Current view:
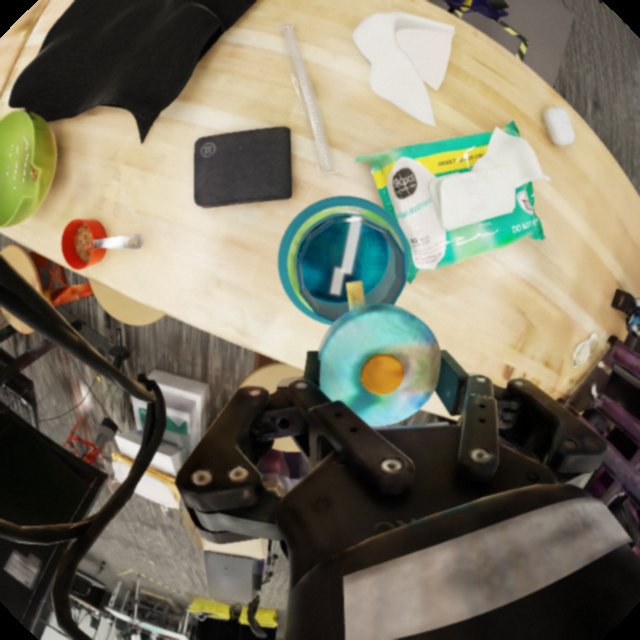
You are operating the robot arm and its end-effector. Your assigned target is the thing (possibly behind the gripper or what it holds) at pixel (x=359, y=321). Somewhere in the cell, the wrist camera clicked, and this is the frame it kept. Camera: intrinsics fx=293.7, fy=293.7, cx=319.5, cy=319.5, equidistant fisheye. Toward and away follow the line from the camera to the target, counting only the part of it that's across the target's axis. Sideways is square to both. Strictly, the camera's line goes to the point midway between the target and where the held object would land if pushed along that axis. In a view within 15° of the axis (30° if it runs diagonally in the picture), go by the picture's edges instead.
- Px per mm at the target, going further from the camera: 1.7
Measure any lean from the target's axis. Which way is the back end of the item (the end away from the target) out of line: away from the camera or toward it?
Toward it
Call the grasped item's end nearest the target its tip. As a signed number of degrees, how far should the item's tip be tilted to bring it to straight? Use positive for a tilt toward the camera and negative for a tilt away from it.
+7°
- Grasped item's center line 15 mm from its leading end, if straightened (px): (382,375)
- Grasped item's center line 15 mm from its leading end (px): (381,372)
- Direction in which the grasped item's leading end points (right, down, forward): [0.01, -0.21, 0.98]
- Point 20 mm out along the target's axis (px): (365,334)
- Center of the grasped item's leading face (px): (376,362)
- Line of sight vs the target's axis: 22 degrees
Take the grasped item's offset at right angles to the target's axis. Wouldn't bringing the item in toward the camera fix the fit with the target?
Yes
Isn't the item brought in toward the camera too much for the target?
No
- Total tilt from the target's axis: 8 degrees
